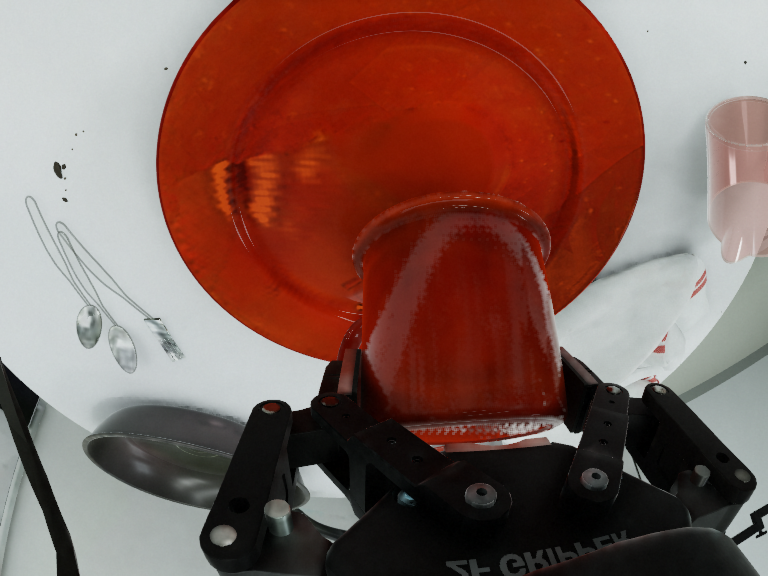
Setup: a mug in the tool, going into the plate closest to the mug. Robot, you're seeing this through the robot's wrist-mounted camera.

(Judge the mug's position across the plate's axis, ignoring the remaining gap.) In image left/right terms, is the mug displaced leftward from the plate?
No
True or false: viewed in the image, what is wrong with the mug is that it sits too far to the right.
True
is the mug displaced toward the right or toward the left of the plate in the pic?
toward the right
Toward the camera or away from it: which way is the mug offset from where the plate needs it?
Away
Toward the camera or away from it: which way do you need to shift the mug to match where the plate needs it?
Toward
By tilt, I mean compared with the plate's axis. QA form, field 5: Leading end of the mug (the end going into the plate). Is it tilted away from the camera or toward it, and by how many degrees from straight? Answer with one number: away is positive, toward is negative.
-16°
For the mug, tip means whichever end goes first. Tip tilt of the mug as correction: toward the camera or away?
As correction, the tip should be tilted 16° away from the camera.
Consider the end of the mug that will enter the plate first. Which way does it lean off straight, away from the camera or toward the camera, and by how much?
Toward the camera, 16°
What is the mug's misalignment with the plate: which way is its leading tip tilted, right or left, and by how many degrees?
Right, 8 degrees
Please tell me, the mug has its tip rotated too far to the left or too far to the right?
Too far to the right.
